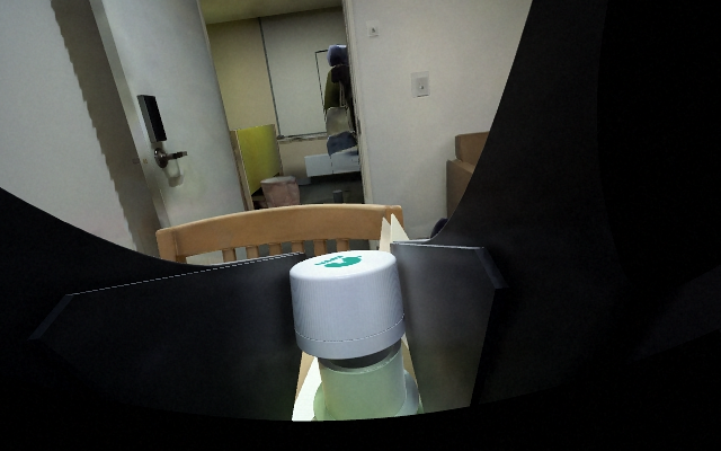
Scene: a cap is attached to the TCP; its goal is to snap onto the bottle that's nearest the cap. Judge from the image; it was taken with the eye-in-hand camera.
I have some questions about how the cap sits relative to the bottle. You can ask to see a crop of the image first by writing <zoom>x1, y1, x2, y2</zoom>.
<zoom>270, 240, 450, 420</zoom>
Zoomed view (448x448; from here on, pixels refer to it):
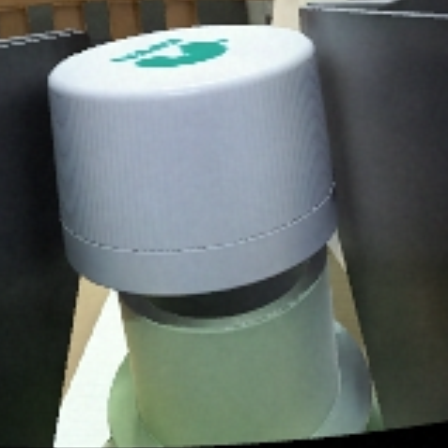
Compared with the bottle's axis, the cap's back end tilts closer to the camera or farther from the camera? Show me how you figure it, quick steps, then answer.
If it were straight, the cap would be seen about 55° from end-on
It's seen about 66° from end-on
Its back end leans 66 - 55 = 11° farther from the camera, so its bottom points closer to the camera
Answer: farther
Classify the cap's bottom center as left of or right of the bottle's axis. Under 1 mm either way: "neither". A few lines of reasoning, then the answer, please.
Bottom at (202,226), bottle at (220,253)
Gap along the axis ≈ 5.1 mm
Pushed straight on, it lands at (208,263)
Its miss has a component of 13.2 px left
Scale that way ≈ 8.57 px/mm
Offset = 13.2 / 8.57 = 1.5 mm
Answer: left
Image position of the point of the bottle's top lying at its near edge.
(231,329)
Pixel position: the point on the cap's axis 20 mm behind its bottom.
(181,57)
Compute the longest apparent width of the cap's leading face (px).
275 px
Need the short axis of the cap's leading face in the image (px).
117 px
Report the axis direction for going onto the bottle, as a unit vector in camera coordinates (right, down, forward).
[0.11, 0.94, 0.32]
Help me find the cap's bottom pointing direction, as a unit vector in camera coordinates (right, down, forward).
[0.12, 0.99, 0.12]
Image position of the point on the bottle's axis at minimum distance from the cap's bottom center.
(215,216)
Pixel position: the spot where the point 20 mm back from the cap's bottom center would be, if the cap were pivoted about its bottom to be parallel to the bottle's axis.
(180,69)
